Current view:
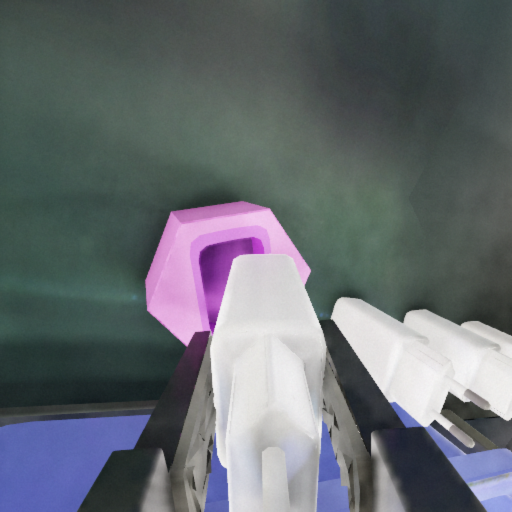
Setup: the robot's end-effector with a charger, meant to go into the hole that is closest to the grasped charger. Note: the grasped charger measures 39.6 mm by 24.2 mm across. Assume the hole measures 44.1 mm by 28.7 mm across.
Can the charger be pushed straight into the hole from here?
No. Tilt the charger's tail end 21° right, pivoting on its leading end. Turn it 5° counterclockwise, as seen from its tail end. Shift the charger 6 mm left. Then guide it straight in.
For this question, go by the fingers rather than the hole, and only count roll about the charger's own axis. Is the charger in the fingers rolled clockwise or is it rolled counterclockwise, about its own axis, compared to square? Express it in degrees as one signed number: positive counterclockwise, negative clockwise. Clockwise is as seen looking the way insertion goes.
-5
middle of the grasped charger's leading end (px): (263, 301)
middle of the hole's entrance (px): (236, 289)
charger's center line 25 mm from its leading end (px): (265, 335)
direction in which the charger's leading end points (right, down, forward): [0.00, -0.28, 0.96]
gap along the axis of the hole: 16 mm
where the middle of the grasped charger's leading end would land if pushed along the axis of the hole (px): (250, 287)
